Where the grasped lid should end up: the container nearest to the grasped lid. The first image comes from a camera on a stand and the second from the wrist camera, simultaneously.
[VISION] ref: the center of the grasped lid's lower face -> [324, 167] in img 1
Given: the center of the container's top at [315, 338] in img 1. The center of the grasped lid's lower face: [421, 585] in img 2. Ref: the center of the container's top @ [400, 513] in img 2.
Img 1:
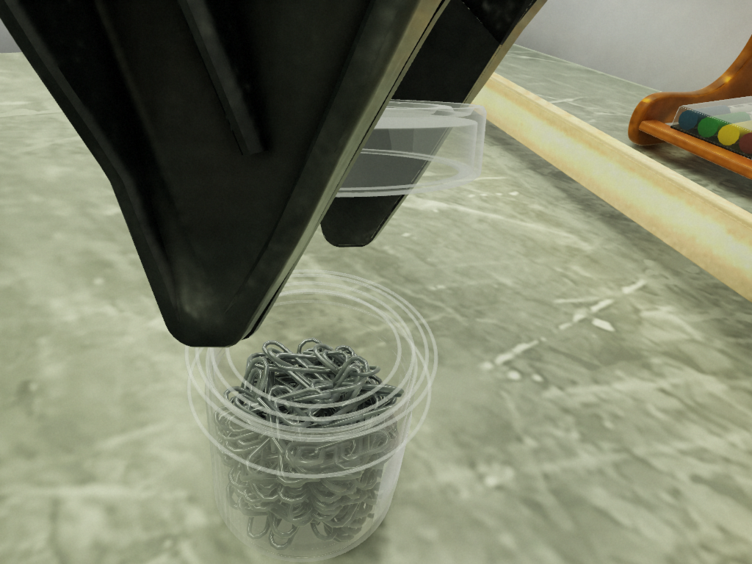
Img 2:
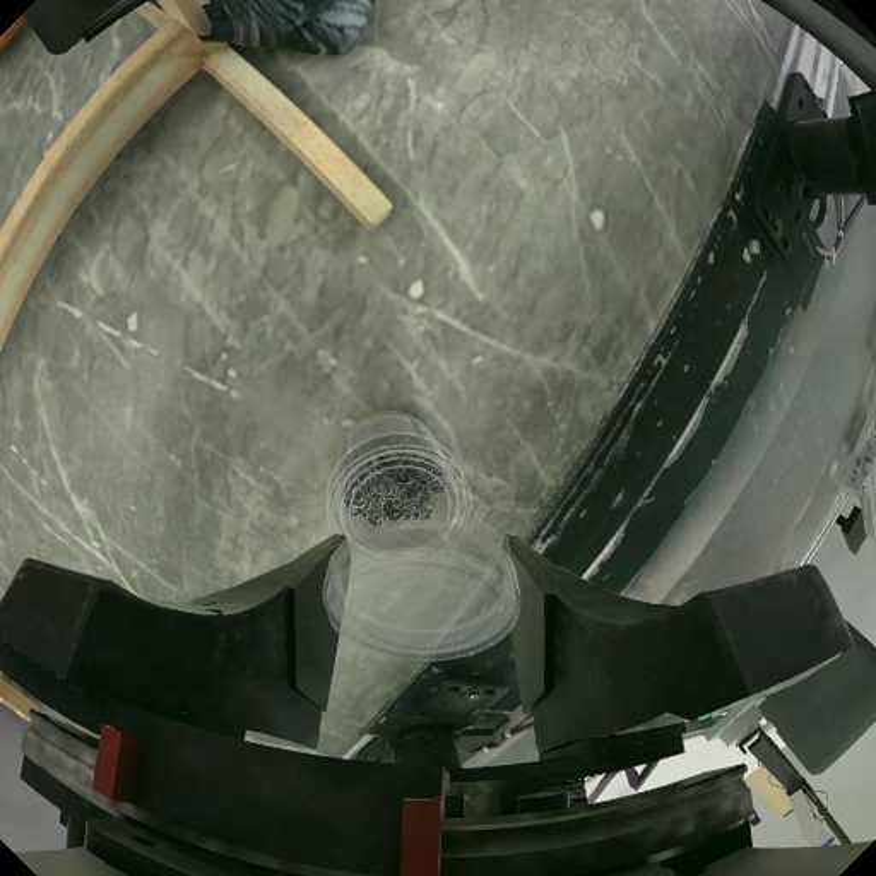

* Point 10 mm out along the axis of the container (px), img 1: [317, 305]
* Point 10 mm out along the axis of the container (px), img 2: [404, 526]
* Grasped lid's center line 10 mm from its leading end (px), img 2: [420, 611]
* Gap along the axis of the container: 44 mm
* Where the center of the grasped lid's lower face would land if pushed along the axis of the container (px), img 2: [402, 512]
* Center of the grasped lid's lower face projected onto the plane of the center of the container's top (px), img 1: [314, 339]

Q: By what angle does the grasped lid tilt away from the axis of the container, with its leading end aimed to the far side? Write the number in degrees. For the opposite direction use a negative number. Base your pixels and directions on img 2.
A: -8

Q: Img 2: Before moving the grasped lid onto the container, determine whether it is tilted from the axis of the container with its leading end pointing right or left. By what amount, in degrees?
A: Right, 14°

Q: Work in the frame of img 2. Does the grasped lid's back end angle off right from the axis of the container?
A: No

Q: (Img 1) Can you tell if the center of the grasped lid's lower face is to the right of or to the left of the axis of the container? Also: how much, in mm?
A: 0 mm
